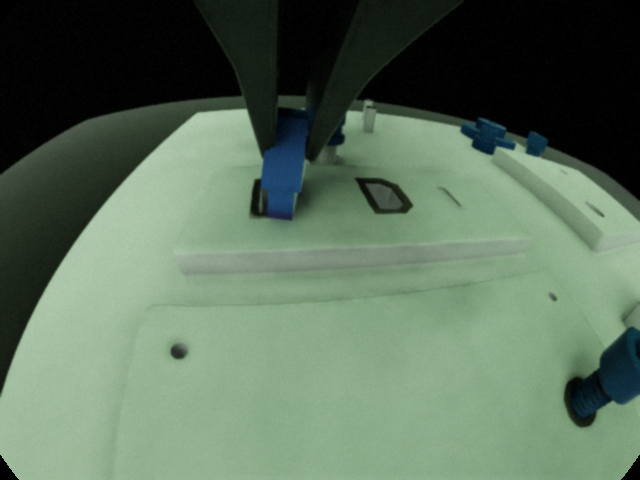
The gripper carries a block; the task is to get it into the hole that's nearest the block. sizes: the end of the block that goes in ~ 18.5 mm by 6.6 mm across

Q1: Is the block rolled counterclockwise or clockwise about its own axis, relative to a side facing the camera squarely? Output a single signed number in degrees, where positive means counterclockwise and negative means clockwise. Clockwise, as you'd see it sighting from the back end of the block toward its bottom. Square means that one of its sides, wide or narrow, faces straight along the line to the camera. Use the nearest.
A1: -7
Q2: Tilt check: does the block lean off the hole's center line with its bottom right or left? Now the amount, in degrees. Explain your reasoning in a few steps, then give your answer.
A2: Bottom at [284, 200]
20 mm back along its center line: [290, 135]
If it were straight, that would be at [285, 134]
The difference has a component of 4.2 px right
At about 3.93 px/mm, that's 4.2 / 3.93 = 1.1 mm
Its back end leans asin(1.1 / 20) = 3° that way, so its bottom points left
=> left, 3°
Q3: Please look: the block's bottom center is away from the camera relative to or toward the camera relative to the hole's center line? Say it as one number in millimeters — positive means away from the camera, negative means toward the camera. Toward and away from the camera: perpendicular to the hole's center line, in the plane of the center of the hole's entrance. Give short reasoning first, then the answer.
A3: Bottom at [284, 200], hole at [271, 195]
Gap along the axis ≈ 0.9 mm
Pushed straight in, it lands at [284, 203]
Its miss has a component of 8.0 px toward the camera
Scale that way ≈ 1.68 px/mm
Offset = 8.0 / 1.68 = 4.8 mm
=> -4.8
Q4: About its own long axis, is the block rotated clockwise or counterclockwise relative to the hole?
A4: clockwise
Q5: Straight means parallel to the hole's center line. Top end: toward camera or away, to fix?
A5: away
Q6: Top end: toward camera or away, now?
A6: toward
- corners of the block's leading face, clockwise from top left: [279, 183], [299, 186], [291, 220], [267, 217]
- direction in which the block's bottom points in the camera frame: [-0.13, 0.75, 0.65]
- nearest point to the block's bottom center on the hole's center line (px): [271, 192]
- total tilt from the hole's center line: 4°
